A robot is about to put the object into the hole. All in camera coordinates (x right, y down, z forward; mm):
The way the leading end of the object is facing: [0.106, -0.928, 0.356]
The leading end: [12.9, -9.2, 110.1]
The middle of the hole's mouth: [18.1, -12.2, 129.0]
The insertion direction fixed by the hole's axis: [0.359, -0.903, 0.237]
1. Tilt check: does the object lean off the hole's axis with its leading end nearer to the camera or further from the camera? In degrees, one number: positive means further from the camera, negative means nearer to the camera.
7
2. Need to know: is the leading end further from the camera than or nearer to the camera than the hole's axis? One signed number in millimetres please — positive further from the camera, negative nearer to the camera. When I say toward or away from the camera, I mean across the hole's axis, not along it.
-17.5
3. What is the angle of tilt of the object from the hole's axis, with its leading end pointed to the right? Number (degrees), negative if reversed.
-15
